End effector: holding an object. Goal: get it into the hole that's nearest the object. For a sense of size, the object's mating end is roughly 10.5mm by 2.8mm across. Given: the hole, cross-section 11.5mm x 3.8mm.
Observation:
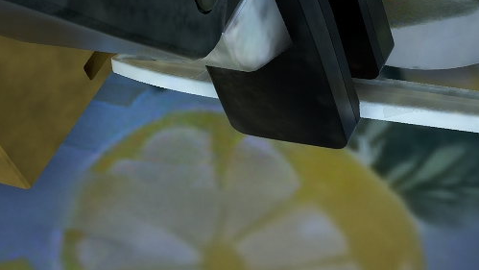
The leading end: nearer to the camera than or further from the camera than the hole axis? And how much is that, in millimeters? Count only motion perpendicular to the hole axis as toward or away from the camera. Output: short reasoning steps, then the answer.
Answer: Leading end at (114, 62), hole at (102, 52)
Gap along the axis ≈ 2.2 mm
Pushed straight in, it lands at (105, 61)
Its miss has a component of 3.6 px further from the camera
Scale that way ≈ 3.33 px/mm
Offset = 3.6 / 3.33 = 1.1 mm
=> Further, 1.1 mm
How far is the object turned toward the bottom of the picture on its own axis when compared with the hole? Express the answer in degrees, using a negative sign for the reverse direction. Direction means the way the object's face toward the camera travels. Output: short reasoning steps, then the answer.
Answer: Across its leading end, its midline runs from (113, 55) to (115, 69)
Matched to the hole, that would run from (111, 57) to (117, 67)
So it's rolled about 25° toward the top of the picture
=> -25
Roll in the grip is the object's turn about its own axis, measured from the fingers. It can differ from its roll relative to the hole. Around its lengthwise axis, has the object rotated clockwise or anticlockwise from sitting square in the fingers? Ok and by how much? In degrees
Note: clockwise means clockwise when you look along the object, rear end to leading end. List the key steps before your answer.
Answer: Across its leading end, its midline runs from (113, 55) to (115, 69)
Square in the fingers, that would run from (111, 57) to (117, 67)
So it's rolled about 25° clockwise
=> Clockwise, 25°
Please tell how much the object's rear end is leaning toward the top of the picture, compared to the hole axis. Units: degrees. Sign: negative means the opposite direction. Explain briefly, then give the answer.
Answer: Leading end at (114, 62)
50 mm back along its center line: (354, 95)
If it were straight, that would be at (355, 95)
The difference has a component of 0.6 px toward the bottom of the picture
At about 6.14 px/mm, that's 0.6 / 6.14 = 0.1 mm
Its rear end leans asin(0.1 / 50) = 0° that way
=> 0
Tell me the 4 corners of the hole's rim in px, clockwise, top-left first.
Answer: (113, 24), (121, 38), (91, 81), (82, 67)
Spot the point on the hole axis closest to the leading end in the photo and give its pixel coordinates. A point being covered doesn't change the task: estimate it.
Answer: (111, 54)
